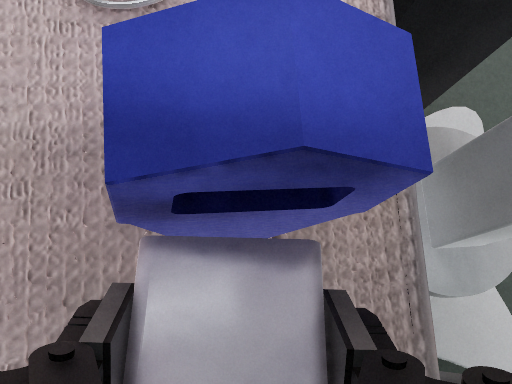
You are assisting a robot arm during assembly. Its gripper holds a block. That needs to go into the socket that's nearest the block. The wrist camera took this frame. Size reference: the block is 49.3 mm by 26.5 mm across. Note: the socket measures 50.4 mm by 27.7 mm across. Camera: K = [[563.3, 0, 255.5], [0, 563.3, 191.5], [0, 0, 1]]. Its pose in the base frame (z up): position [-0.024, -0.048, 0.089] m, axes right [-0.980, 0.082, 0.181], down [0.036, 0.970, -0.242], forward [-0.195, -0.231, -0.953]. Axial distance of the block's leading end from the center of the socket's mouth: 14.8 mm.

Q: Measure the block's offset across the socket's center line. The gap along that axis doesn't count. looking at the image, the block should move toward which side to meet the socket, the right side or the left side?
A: the right side
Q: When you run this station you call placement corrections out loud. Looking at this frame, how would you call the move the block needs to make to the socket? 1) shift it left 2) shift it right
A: 2
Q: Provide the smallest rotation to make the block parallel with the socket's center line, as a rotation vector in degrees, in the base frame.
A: [-14, 0, 8]
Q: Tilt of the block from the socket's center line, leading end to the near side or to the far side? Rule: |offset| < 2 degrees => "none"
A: Far side
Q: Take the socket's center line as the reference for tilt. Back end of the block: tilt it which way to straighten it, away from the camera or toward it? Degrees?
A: Away from the camera, 15°
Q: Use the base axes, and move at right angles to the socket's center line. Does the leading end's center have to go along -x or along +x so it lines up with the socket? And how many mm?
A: 9.1 mm -x
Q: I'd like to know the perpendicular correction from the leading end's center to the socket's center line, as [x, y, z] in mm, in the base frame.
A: [-9.1, 0.0, 4.4]
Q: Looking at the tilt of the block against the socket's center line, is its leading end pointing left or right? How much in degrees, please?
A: 5 degrees right
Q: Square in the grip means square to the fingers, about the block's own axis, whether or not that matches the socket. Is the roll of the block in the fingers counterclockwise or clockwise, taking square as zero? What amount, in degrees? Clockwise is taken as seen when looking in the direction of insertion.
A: 1 degree counterclockwise
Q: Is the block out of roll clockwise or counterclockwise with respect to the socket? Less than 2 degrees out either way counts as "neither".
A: Counterclockwise
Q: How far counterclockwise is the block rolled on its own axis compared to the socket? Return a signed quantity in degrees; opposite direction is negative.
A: 8
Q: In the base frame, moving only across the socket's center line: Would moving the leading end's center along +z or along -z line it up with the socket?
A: +z
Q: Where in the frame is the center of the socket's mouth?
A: [260, 201]
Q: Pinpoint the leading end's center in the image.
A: [230, 256]
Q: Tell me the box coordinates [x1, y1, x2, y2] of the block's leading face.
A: [137, 234, 323, 274]
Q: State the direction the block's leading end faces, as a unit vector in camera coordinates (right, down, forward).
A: [0.01, -0.88, 0.48]
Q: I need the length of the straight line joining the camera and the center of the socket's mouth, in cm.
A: 16.2 cm
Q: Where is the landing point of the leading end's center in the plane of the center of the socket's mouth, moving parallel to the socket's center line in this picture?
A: [227, 205]
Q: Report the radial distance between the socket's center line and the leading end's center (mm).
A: 10.1
